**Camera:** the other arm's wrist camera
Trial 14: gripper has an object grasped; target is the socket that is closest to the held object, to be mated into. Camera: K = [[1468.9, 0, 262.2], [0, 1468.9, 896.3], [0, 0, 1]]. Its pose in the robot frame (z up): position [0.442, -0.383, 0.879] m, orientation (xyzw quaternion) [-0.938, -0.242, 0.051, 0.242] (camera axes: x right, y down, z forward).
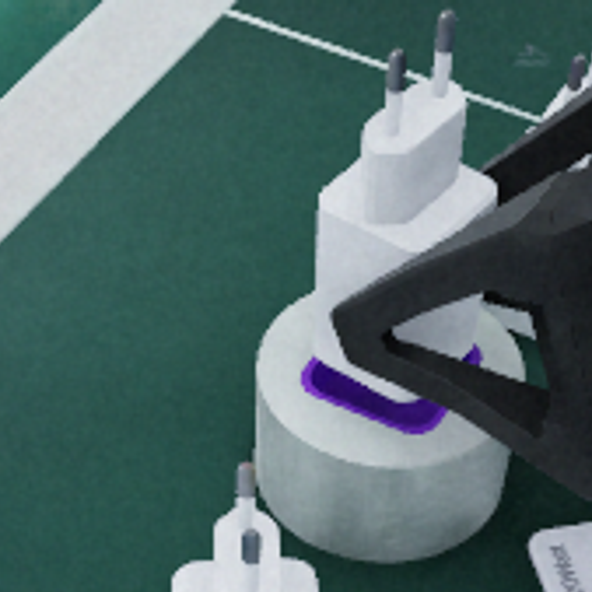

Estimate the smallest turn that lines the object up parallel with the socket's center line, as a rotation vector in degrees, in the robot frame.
[0, 2, 0]
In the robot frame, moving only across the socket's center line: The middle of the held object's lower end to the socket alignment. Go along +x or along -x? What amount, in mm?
-x, 0.2 mm
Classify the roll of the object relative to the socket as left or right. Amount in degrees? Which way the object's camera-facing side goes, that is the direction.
left, 10°
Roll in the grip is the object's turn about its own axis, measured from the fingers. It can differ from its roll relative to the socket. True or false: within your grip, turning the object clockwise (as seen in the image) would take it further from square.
True
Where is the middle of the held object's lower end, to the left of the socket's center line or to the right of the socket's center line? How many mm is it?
right, 0.1 mm
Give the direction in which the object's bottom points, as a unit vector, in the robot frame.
[0.03, -0.01, -1.00]
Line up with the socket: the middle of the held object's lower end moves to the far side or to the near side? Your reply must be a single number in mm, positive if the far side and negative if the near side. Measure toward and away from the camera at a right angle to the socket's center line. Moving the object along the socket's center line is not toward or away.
0.4
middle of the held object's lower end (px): (394, 347)
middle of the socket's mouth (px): (391, 367)
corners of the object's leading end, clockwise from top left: (303, 354), (380, 287), (484, 339), (409, 411)
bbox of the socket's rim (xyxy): [300, 304, 480, 433]
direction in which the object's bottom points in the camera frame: [0.00, 0.50, 0.87]
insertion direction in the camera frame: [-0.02, 0.48, 0.88]
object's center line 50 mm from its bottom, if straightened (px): (416, 168)
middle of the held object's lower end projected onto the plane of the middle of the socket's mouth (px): (391, 368)
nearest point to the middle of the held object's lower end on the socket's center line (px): (394, 346)
